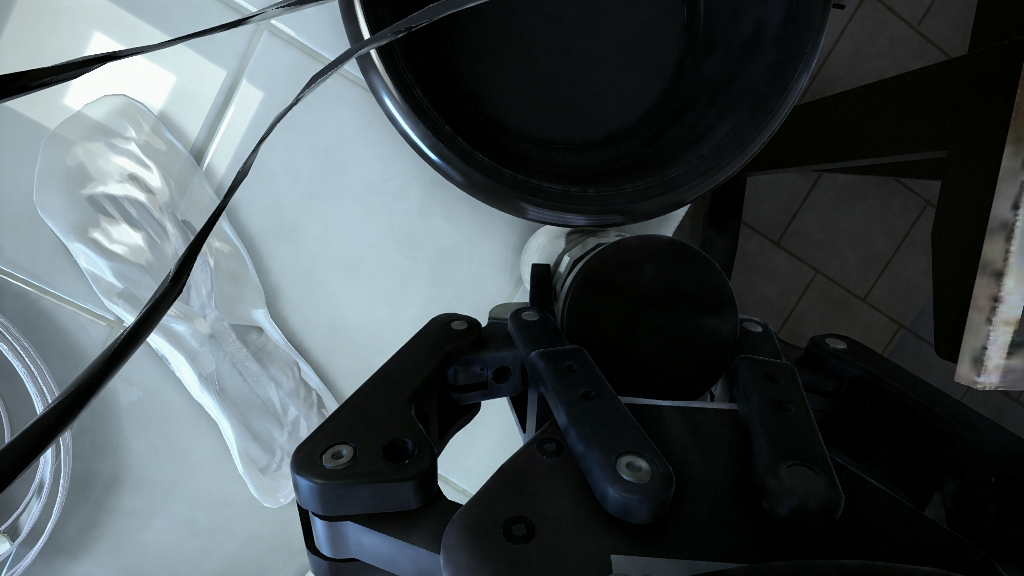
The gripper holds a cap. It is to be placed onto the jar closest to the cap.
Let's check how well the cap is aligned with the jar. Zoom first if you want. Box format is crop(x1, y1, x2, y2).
crop(540, 140, 790, 390)
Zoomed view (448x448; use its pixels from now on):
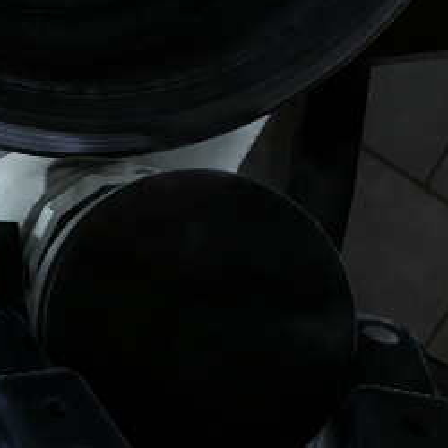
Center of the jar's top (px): [134, 279]
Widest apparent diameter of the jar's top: 217 px
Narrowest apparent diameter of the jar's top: 202 px
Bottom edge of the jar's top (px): [130, 383]
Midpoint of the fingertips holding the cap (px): [123, 271]
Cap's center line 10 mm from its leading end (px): [196, 329]
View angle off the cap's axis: 16.0 deg
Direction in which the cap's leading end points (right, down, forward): [-0.01, -0.01, 1.00]
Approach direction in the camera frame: [-0.10, -0.18, 0.98]
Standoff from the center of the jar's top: 24.6 mm
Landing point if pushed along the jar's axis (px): [127, 290]

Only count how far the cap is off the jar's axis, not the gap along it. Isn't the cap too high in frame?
No

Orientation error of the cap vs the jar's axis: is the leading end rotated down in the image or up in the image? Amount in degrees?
9.9 deg down

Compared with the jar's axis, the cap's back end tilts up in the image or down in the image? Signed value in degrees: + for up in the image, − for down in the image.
9.9

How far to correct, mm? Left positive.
-1.3 mm

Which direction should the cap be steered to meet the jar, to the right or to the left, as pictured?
It should be steered to the right.
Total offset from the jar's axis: 2.3 mm
